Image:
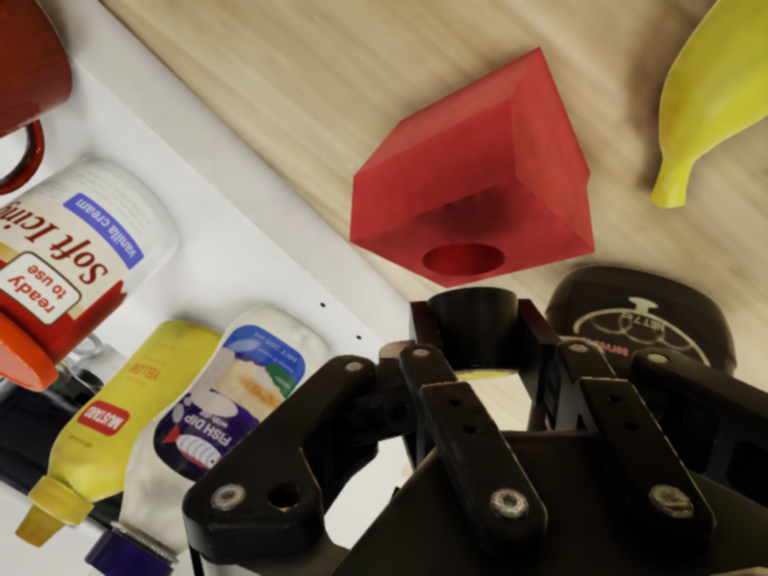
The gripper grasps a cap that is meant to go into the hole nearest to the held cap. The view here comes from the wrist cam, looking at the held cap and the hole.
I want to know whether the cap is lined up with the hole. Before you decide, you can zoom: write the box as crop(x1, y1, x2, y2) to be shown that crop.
crop(340, 90, 640, 390)
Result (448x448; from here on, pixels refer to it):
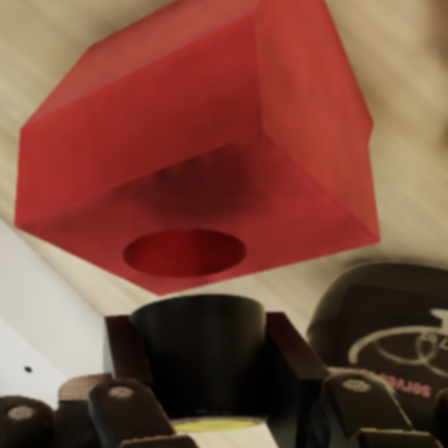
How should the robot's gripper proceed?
Tilt the cap's tail end 3° left and 2° to the near side, pivoting on its leading end. Shift the cap 0.0025 m left and 0.0242 m to the far side. Then guide it straight in.
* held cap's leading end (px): (195, 314)
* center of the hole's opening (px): (184, 255)
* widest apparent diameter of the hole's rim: 125 px
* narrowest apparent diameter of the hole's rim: 49 px
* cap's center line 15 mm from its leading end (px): (201, 376)
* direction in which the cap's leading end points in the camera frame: [-0.03, -0.95, 0.32]
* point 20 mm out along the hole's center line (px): (185, 322)
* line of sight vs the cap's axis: 74°
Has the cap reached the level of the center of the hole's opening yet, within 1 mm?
no
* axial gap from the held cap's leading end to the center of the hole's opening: 0.0259 m
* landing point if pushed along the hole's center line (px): (192, 216)
